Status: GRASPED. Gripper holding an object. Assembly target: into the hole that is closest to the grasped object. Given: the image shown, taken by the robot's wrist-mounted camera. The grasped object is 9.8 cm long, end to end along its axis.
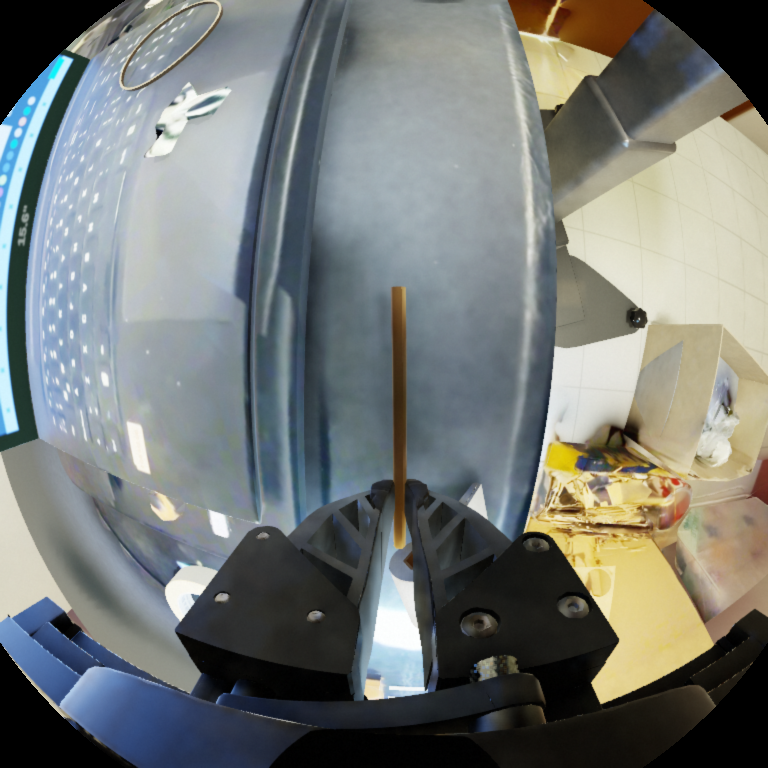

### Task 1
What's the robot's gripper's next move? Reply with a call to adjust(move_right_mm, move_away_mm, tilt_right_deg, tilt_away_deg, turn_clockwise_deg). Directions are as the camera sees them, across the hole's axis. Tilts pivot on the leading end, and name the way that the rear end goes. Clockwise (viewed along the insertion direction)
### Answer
adjust(5.9, -8.9, -15, 3, 0)
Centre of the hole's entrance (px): (419, 559)
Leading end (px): (399, 545)
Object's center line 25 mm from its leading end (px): (399, 494)
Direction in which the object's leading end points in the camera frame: [0.02, 0.98, 0.20]
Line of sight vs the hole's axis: 48.3°
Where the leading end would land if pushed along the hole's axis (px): (401, 550)
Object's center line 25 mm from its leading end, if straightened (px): (382, 496)
